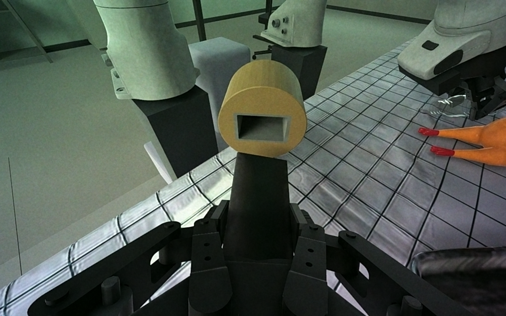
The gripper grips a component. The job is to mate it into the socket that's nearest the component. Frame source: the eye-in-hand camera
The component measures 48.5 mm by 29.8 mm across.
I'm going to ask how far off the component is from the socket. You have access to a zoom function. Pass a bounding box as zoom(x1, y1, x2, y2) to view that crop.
zoom(150, 90, 370, 310)
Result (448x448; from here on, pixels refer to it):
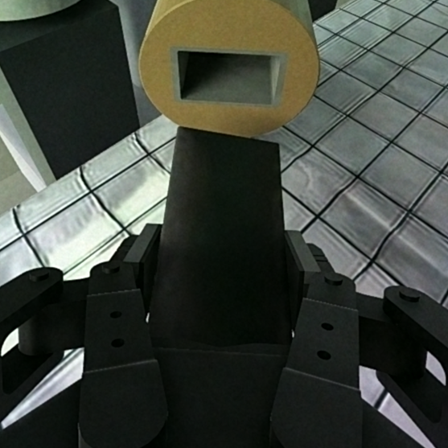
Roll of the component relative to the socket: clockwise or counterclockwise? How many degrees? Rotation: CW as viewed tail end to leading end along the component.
clockwise, 9°
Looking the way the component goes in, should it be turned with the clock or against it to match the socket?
Against it
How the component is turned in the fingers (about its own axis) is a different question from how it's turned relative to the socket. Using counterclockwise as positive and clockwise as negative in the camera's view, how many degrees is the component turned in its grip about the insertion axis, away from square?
-10°
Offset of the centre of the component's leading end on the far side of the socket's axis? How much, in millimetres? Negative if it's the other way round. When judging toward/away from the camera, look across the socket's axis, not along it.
+21.3
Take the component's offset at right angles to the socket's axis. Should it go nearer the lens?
Yes
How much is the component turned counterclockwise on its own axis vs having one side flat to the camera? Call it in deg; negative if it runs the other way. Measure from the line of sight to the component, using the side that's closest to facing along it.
-10
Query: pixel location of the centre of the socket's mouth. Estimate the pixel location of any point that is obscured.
[227, 79]
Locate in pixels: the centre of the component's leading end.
[223, 153]
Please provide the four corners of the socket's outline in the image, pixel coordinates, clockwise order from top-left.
[177, 50], [282, 55], [272, 104], [180, 99]
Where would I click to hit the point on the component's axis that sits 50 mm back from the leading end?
[218, 249]
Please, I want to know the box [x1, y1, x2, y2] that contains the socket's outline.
[177, 50, 282, 104]
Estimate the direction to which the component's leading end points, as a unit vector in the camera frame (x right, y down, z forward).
[0.06, -0.74, 0.67]
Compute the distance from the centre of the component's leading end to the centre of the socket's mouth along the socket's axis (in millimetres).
30.8 mm
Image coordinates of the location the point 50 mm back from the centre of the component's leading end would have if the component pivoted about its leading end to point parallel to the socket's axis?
[217, 248]
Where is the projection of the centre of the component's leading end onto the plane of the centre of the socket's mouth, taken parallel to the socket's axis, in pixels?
[226, 110]
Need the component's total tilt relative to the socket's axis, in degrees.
1°
